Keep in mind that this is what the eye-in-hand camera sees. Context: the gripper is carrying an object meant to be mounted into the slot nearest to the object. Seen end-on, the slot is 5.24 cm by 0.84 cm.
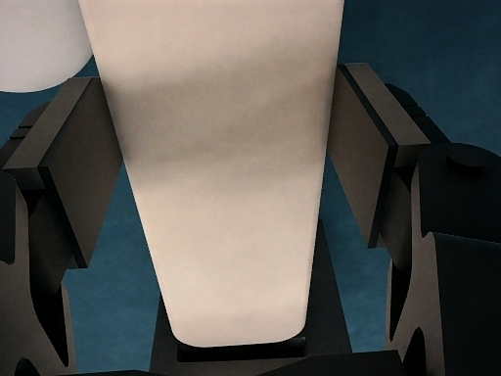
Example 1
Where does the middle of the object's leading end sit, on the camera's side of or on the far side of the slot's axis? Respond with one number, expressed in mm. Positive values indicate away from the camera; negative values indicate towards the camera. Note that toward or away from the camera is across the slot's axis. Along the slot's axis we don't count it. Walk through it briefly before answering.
Leading end at (240, 338), slot at (242, 350)
Gap along the axis ≈ 3.2 mm
Pushed straight in, it lands at (240, 342)
Its miss has a component of 7.5 px away from the camera
Scale that way ≈ 2.36 px/mm
Offset = 7.5 / 2.36 = 3.2 mm
Answer: 3.2
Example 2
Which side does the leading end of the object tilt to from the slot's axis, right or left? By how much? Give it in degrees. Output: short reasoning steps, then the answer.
Leading end at (240, 338)
50 mm back along its center line: (234, 259)
If it were straight, that would be at (233, 260)
The difference has a component of 1.2 px right
At about 3.13 px/mm, that's 1.2 / 3.13 = 0.4 mm
Its back end leans asin(0.4 / 50) = 0° that way
Answer: 0°
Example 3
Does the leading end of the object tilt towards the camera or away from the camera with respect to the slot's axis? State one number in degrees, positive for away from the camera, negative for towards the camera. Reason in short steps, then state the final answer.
Leading end at (240, 338)
50 mm back along its center line: (234, 259)
If it were straight, that would be at (233, 260)
The difference has a component of 1.3 px away from the camera
At about 2.48 px/mm, that's 1.3 / 2.48 = 0.5 mm
Its back end leans asin(0.5 / 50) = 1° that way, so its leading end points towards the camera
Answer: -1
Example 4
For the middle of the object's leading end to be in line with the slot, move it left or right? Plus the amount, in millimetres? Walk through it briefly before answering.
Leading end at (240, 338), slot at (242, 350)
Gap along the axis ≈ 3.2 mm
Pushed straight in, it lands at (240, 342)
Its miss has a component of 1.1 px left
Scale that way ≈ 2.49 px/mm
Offset = 1.1 / 2.49 = 0.4 mm
Answer: 0.4 mm right
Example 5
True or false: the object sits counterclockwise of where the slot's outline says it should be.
True.
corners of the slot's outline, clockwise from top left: (177, 343), (306, 337), (309, 357), (175, 363)
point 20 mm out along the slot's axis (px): (240, 323)
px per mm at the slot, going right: 2.5
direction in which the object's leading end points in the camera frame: [0.02, 0.75, 0.66]
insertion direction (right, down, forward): [0.03, 0.74, 0.67]
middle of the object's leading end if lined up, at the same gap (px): (242, 346)
